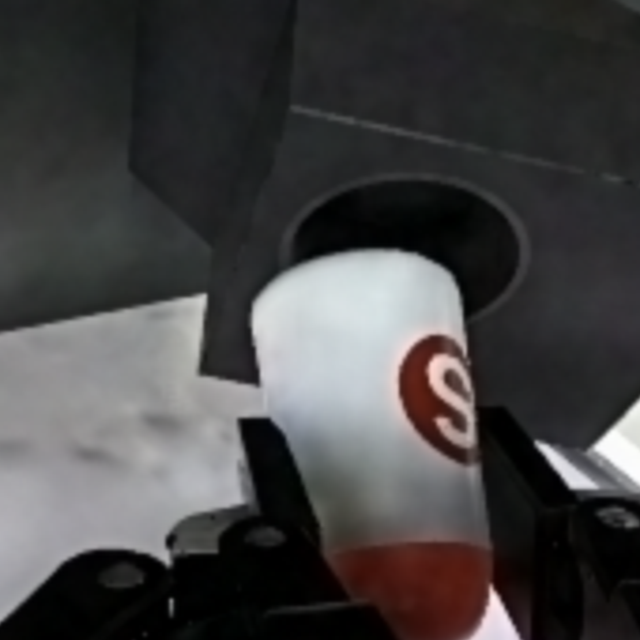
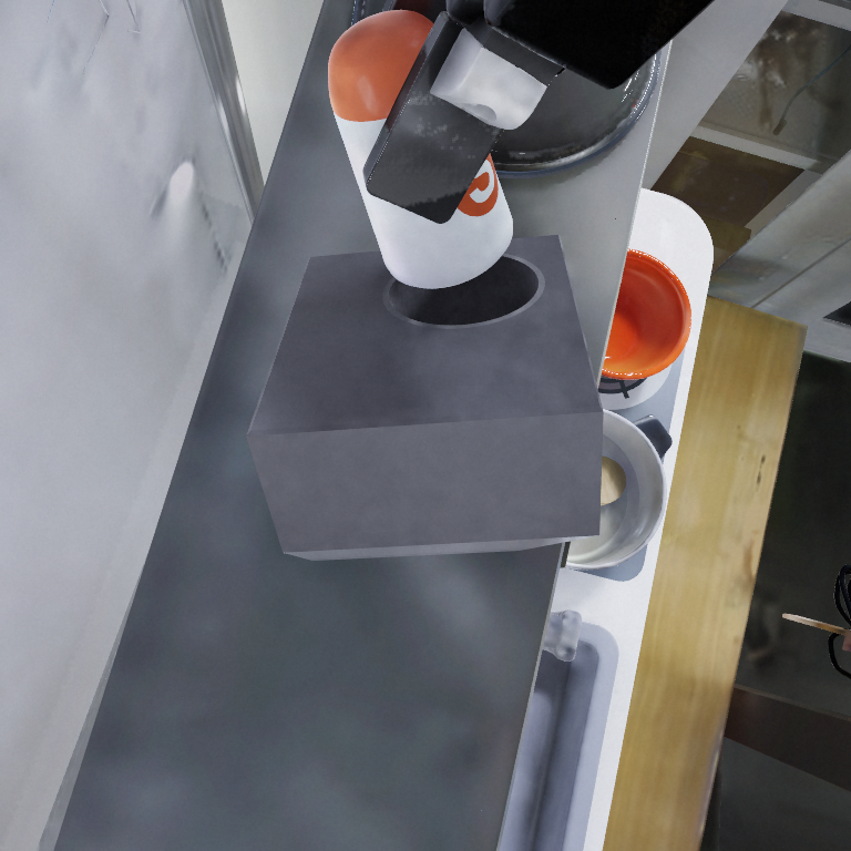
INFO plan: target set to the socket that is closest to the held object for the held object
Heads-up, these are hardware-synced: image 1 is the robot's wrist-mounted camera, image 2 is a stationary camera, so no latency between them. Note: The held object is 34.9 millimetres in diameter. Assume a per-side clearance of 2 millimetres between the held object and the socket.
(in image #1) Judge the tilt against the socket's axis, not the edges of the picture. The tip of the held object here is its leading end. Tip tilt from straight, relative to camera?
14° toward the camera.

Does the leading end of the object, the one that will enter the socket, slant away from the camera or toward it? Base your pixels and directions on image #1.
toward

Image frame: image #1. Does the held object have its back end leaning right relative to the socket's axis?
Yes

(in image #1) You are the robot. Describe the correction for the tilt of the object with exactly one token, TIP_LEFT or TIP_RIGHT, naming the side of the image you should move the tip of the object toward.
TIP_RIGHT
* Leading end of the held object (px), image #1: (351, 292)
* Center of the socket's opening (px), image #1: (401, 261)
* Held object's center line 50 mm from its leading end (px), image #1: (395, 590)
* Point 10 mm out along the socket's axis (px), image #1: (403, 306)
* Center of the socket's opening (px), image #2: (462, 286)
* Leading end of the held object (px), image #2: (450, 249)
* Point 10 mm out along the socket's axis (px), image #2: (459, 251)
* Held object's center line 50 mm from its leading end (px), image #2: (388, 68)
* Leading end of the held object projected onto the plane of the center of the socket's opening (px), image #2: (453, 273)
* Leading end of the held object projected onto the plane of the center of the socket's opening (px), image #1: (351, 261)

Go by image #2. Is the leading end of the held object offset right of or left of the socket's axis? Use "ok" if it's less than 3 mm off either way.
ok

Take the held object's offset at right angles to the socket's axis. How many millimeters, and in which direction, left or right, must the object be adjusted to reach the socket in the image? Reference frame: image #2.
2 mm, right
